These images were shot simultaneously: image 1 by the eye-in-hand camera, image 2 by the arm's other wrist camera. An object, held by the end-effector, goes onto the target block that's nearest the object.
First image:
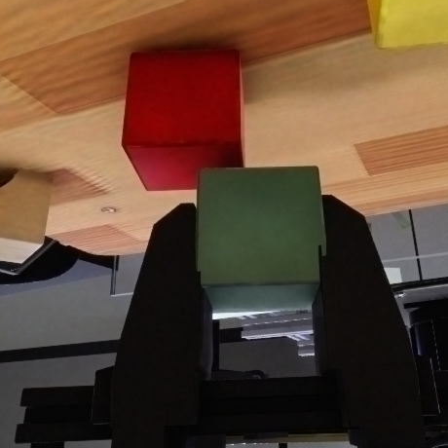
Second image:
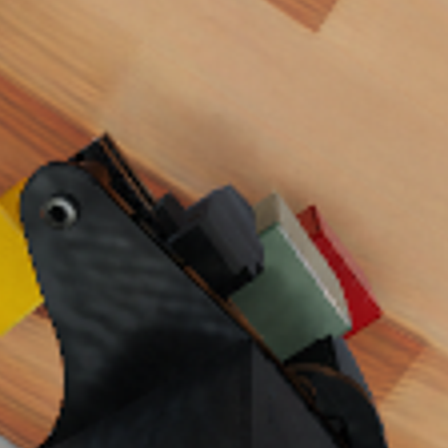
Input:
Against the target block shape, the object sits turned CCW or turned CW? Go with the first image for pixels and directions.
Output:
CW
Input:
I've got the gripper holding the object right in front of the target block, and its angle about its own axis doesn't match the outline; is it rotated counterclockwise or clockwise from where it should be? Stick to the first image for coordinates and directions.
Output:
It's rotated 1.9° clockwise from where it should be.
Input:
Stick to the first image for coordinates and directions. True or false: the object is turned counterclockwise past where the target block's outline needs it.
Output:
False
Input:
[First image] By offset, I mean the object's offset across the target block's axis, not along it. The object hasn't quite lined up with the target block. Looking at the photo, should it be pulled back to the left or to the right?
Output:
It should be pulled back to the left.
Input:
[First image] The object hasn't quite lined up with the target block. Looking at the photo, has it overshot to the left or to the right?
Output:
It has overshot to the right.
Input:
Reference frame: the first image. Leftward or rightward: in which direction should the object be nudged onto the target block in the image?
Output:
Leftward
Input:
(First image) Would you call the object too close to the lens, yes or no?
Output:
Yes
